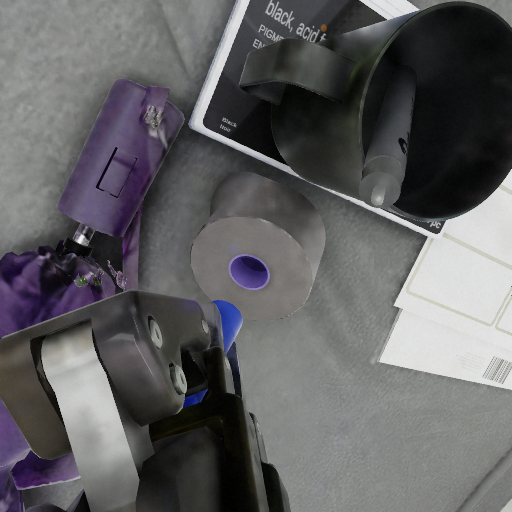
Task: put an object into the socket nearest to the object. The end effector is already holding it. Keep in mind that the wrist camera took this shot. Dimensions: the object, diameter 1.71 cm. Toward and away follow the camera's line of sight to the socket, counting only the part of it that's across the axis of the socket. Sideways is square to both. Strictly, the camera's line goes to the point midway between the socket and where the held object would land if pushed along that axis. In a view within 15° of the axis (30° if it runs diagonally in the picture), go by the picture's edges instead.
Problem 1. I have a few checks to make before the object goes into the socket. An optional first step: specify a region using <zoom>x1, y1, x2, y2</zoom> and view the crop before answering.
<zoom>170, 190, 320, 340</zoom>
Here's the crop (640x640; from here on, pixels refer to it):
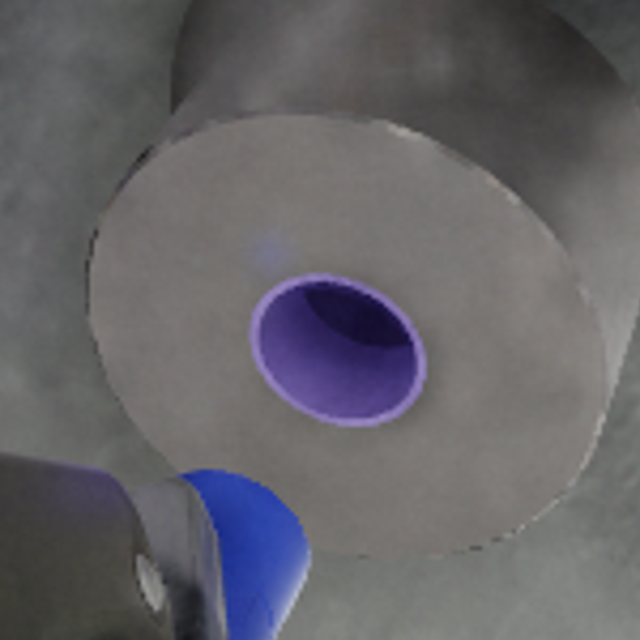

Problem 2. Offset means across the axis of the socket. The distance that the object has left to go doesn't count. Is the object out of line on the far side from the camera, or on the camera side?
On the camera side, 5.9 mm.

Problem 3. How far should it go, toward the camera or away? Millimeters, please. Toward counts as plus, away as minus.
-5.9 mm

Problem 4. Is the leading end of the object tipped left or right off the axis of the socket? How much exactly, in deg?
Right, 1°
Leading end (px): (230, 537)
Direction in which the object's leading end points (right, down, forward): [0.29, -0.51, 0.81]
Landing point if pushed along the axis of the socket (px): (348, 313)
